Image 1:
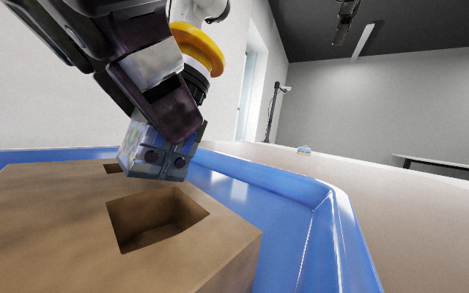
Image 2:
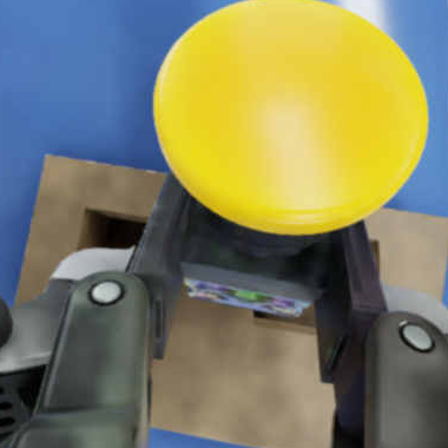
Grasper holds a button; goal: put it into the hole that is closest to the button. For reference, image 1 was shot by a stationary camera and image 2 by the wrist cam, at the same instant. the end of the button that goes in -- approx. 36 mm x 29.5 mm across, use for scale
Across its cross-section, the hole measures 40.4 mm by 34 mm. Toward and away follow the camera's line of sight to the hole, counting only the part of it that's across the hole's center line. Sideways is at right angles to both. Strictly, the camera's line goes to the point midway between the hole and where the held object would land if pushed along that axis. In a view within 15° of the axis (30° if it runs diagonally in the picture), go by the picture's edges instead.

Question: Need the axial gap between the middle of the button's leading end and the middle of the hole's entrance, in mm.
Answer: 11.3 mm
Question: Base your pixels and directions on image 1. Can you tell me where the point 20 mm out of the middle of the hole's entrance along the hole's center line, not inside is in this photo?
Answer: (161, 167)
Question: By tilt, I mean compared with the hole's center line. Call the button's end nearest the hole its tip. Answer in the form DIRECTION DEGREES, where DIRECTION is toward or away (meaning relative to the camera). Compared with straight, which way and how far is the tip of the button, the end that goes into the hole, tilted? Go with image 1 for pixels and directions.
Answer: toward 4
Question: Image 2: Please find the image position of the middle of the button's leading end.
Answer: (250, 263)
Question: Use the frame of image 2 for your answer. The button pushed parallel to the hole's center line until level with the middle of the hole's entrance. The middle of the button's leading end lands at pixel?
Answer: (250, 264)
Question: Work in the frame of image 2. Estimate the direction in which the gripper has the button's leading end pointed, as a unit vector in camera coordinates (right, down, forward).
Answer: [-0.03, 0.36, 0.93]
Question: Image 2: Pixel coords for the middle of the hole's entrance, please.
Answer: (316, 282)
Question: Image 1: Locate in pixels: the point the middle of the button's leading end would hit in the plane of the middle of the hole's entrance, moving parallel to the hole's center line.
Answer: (148, 189)
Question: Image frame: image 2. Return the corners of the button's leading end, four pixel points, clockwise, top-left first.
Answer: (204, 211), (312, 232), (301, 320), (184, 297)
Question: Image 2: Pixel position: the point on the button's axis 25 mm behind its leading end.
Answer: (257, 233)
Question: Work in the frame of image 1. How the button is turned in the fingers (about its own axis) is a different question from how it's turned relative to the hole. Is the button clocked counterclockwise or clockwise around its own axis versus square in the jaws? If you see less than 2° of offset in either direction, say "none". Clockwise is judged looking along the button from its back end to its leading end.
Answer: Clockwise
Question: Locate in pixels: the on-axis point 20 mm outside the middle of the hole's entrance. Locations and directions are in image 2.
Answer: (327, 284)
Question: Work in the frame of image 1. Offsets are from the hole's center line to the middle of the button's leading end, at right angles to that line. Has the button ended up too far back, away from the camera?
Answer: Yes
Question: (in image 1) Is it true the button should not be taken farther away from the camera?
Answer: Yes
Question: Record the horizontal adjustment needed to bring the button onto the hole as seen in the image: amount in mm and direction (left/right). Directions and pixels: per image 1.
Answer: 5.3 mm right
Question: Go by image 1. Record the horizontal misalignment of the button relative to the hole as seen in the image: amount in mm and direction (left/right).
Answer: 5.3 mm left
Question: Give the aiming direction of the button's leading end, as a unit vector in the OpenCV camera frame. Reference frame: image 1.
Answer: [-0.34, 0.94, -0.07]
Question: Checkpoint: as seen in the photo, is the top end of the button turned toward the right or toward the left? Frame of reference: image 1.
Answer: right
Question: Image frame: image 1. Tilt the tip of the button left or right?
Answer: Right
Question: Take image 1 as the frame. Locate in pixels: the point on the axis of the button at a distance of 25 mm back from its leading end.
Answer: (165, 130)
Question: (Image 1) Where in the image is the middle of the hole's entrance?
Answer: (158, 208)
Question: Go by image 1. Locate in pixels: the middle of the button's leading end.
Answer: (149, 170)
